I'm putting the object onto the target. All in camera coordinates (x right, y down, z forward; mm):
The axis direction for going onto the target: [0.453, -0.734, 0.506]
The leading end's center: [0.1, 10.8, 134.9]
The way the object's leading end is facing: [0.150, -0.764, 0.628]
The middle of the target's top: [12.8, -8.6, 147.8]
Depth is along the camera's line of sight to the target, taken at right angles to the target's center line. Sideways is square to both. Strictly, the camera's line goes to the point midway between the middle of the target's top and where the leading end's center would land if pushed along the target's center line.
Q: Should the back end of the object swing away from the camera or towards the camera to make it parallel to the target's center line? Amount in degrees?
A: 10° away
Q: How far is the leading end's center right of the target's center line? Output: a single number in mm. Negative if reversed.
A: -1
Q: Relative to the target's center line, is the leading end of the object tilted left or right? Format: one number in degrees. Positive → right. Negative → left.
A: -16
